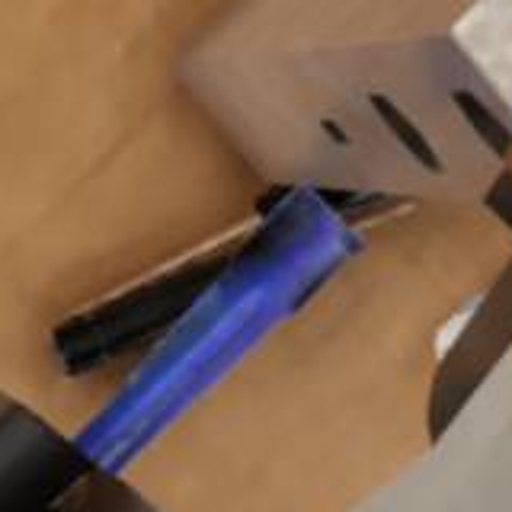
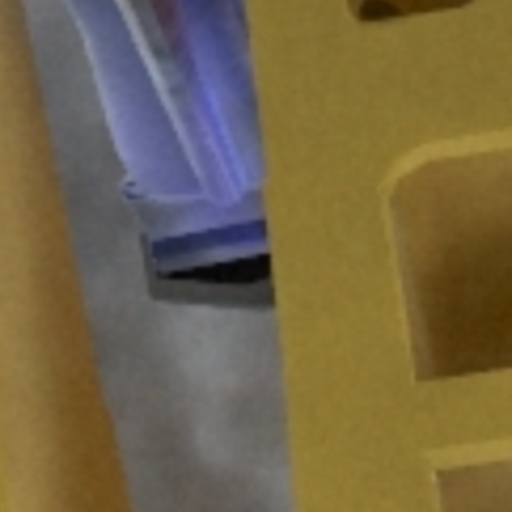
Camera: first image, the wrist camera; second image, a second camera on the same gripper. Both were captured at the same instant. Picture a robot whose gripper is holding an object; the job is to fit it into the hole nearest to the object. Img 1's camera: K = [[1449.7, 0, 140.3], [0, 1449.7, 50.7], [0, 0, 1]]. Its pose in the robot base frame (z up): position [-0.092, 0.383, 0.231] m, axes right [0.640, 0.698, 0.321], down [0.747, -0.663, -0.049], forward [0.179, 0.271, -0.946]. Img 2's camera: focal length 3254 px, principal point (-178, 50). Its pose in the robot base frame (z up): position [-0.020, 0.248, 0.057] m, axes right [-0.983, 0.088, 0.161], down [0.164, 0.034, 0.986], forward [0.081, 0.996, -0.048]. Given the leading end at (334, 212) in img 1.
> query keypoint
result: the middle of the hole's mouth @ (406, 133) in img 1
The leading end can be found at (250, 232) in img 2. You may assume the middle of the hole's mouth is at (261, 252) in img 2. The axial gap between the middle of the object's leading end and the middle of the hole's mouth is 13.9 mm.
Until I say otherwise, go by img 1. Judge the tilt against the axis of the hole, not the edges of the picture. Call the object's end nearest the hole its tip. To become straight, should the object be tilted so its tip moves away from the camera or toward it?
It should be tilted so its tip moves away from the camera.
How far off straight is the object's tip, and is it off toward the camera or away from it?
17°, toward the camera
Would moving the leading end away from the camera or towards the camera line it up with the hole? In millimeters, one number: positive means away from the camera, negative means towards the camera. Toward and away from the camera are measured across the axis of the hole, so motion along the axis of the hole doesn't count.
-2.0
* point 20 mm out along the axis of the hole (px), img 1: (304, 240)
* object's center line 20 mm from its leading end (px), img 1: (226, 323)
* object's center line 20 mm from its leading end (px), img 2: (212, 141)
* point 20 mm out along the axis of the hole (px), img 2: (277, 262)
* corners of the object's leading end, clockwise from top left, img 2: (149, 226), (342, 188), (352, 237), (158, 275)
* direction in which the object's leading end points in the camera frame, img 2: [0.22, 0.29, 0.93]
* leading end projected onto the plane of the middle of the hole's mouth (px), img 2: (240, 227)
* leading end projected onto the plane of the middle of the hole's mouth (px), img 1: (405, 138)
